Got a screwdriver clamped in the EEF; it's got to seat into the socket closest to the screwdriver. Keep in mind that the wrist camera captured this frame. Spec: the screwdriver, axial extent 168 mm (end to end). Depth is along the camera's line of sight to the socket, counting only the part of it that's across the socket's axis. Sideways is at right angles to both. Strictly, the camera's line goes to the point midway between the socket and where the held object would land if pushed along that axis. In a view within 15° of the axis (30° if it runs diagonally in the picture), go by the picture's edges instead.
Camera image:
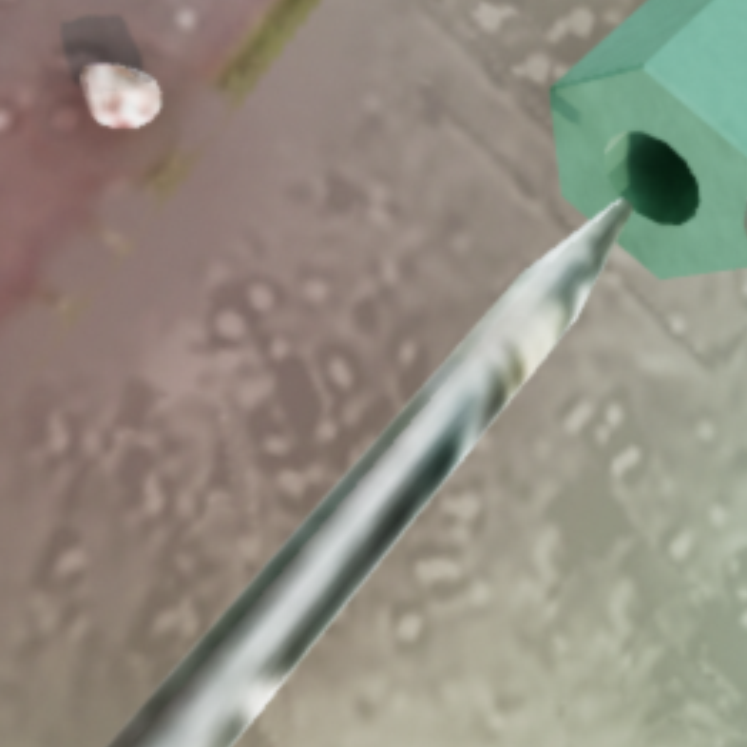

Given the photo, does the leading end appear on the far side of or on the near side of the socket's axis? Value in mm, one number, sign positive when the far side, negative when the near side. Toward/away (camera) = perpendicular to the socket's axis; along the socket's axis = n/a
0
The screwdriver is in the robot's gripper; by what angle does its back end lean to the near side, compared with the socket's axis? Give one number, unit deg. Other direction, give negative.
13
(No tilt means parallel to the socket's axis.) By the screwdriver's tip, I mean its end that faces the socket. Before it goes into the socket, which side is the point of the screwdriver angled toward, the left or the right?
It's angled toward the left.
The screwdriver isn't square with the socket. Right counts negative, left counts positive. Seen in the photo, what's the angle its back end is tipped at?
-3°
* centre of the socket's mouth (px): (651,178)
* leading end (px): (623,207)
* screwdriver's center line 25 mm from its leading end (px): (480,377)
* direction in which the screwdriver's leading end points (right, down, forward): [0.33, -0.45, 0.83]
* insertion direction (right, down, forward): [0.49, -0.53, 0.69]
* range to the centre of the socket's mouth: 15.9 cm
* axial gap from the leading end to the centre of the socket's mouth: 4 mm
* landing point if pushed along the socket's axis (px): (650,180)
